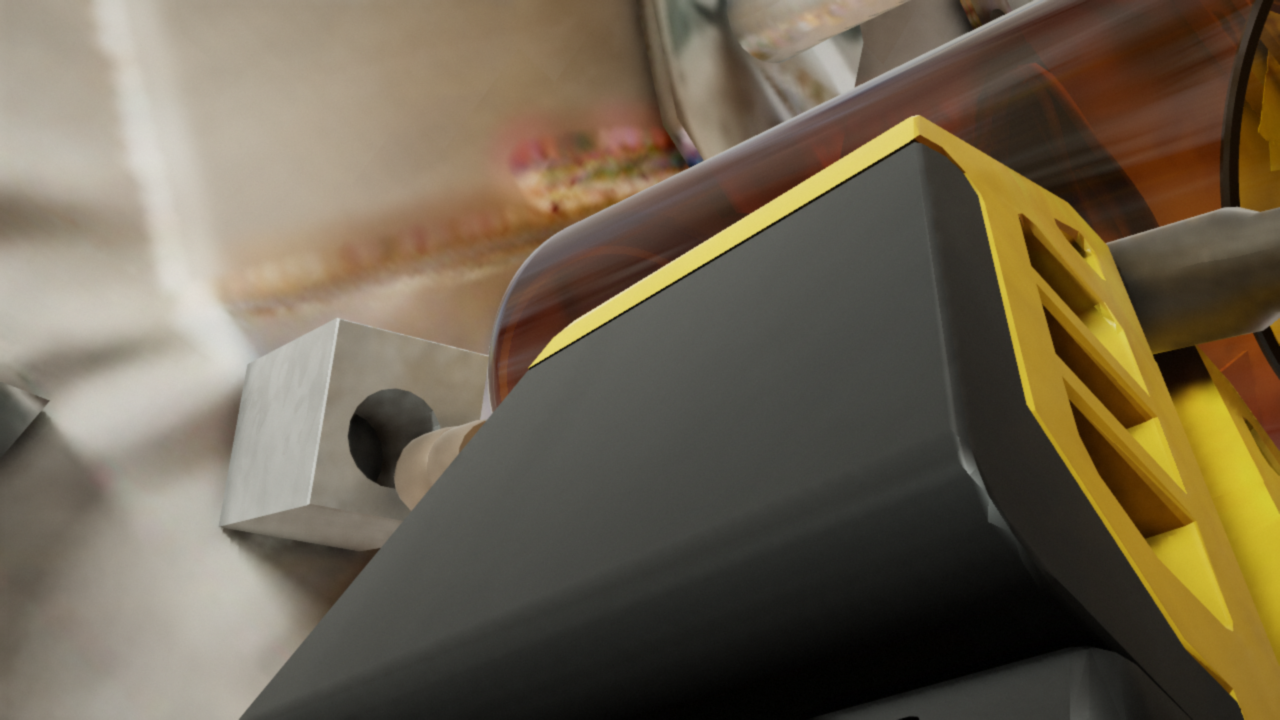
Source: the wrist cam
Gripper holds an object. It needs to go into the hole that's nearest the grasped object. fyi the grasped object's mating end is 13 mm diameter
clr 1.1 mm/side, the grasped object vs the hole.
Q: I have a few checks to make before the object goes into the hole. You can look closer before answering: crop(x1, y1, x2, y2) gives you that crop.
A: crop(270, 330, 620, 680)
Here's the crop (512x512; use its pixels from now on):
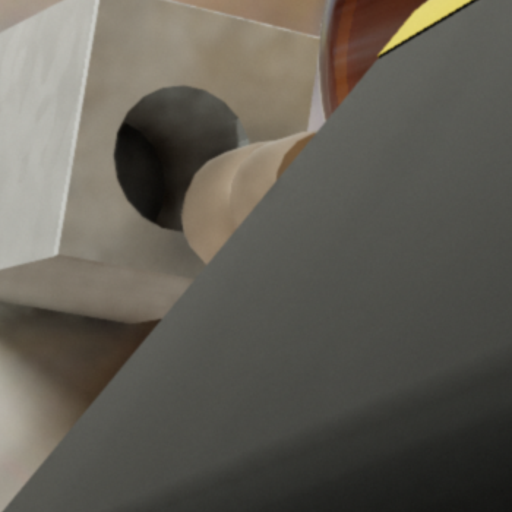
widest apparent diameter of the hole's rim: 147 px
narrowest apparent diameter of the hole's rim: 135 px

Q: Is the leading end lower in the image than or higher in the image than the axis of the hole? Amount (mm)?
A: lower, 7.2 mm

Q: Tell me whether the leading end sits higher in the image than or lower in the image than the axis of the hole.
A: lower
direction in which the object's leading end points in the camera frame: [-0.52, 0.17, 0.84]
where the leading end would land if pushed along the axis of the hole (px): (216, 221)
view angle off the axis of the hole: 24 degrees
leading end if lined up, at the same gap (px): (190, 156)
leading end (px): (222, 220)

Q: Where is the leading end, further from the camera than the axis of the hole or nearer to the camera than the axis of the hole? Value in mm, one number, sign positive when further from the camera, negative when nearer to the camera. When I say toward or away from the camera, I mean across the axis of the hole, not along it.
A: 1.6

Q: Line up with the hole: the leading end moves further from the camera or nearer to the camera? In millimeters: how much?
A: nearer, 1.6 mm
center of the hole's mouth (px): (184, 158)
